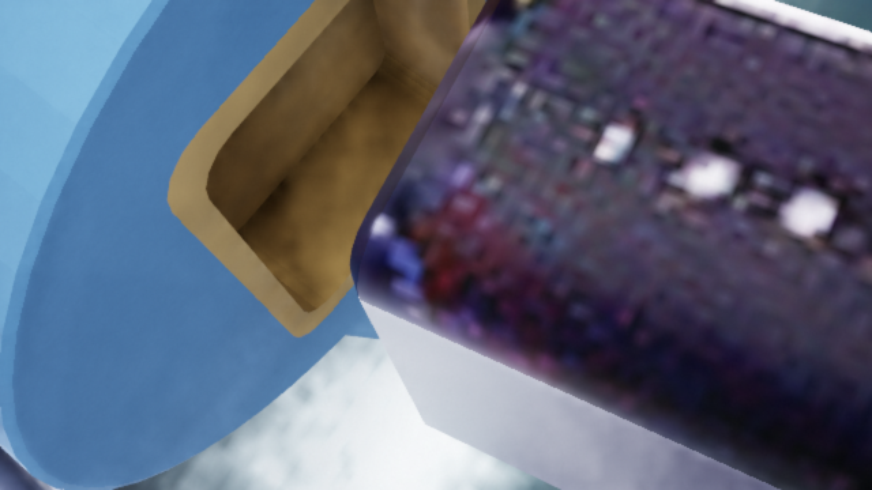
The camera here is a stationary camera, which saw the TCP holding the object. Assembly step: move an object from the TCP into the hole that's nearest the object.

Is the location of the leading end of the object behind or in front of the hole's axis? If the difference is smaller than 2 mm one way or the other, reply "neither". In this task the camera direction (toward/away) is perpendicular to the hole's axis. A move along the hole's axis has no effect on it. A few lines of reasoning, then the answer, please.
Leading end at (464,214), hole at (370,142)
Gap along the axis ≈ 21.0 mm
Pushed straight in, it lands at (349,131)
Its miss has a component of 23.6 px toward the viewer
Scale that way ≈ 2.4 px/mm
Offset = 23.6 / 2.4 = 9.8 mm
=> In front

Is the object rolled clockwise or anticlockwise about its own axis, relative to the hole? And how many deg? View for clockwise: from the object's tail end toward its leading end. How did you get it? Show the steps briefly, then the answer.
Across its leading end, its midline runs from (386,362) to (535,80)
Matched to the hole, that would run from (388,365) to (535,74)
So it's rolled about 4° clockwise
=> Clockwise, 4 degrees

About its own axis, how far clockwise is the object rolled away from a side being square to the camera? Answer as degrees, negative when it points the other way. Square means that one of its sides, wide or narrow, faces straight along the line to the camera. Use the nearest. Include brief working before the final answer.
Across its leading end, its midline runs from (386,362) to (535,80)
Square to the camera, that would run from (400,369) to (529,56)
So it's rolled about 21° clockwise
=> 21
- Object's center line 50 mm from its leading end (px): (820,361)
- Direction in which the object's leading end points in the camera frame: [-0.89, -0.38, 0.27]
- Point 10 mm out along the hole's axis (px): (421,178)
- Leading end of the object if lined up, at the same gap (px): (479,220)
